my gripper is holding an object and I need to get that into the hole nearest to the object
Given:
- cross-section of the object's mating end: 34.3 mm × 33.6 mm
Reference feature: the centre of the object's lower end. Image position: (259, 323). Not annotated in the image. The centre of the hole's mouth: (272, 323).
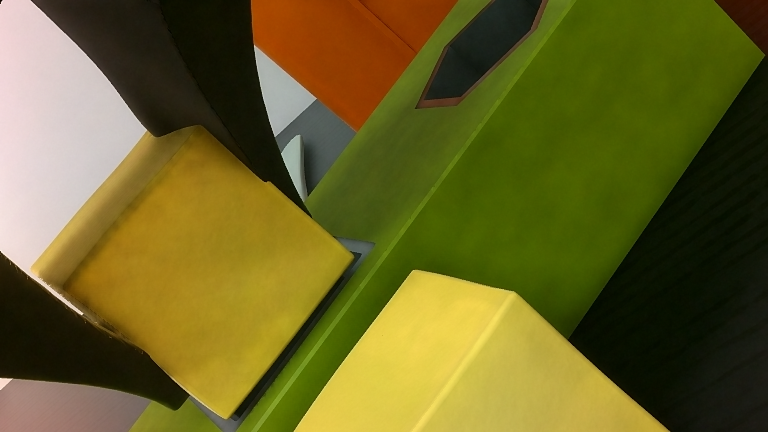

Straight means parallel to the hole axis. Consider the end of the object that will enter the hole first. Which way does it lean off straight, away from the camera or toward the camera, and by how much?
Away from the camera, 4°

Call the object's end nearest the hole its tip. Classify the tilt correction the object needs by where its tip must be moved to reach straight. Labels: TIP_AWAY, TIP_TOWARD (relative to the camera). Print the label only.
TIP_TOWARD

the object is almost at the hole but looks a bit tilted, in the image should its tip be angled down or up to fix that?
its tip should be angled up.

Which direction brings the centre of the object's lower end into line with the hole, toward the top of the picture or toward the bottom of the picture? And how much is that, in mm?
up, 1.4 mm

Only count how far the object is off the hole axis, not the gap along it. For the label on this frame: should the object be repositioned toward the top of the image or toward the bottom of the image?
Top

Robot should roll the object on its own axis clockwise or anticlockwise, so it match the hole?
clockwise

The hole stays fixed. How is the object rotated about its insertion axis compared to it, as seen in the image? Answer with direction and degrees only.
counterclockwise 2 degrees

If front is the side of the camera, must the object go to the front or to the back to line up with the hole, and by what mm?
To the back, 4.2 mm.

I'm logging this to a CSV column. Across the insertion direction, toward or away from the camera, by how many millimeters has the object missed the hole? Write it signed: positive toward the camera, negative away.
4.2

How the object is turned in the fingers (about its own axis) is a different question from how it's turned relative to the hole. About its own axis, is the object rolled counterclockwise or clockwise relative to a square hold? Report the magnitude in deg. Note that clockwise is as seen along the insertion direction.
clockwise, 2°
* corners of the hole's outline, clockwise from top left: (302, 238), (362, 254), (236, 423), (192, 383)
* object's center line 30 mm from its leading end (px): (131, 214)
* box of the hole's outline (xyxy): [192, 238, 362, 423]
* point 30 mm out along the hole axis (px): (141, 221)
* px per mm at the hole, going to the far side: 1.7
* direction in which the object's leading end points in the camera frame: [0.67, 0.64, 0.37]
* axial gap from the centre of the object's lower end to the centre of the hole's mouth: 3.1 mm
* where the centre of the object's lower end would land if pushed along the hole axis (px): (273, 333)
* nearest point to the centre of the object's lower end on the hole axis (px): (259, 312)
